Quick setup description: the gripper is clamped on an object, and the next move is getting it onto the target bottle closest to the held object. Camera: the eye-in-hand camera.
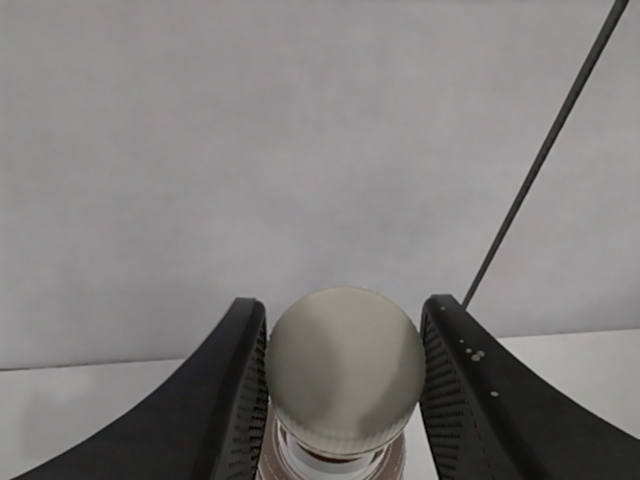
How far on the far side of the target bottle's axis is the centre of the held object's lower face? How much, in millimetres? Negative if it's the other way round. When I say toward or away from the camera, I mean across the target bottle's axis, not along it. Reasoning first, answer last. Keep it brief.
Lower end at (343, 381), target bottle at (336, 411)
Gap along the axis ≈ 3.3 mm
Pushed straight on, it lands at (342, 386)
Its miss has a component of 26.1 px farther from the camera
Scale that way ≈ 4.55 px/mm
Offset = 26.1 / 4.55 = 5.7 mm
So: 5.7
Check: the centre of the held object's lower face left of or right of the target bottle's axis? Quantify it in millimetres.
0.2 mm right
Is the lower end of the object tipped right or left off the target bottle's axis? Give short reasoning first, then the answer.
Lower end at (343, 381)
10 mm back along its center line: (344, 365)
If it were straight, that would be at (346, 363)
The difference has a component of 1.5 px left
At about 5.04 px/mm, that's 1.5 / 5.04 = 0.3 mm
Its upper end leans asin(0.3 / 10) = 2° that way, so its lower end points right
So: Right
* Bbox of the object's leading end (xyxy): [269, 313, 417, 458]
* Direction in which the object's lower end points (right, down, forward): [0.00, 0.52, 0.86]
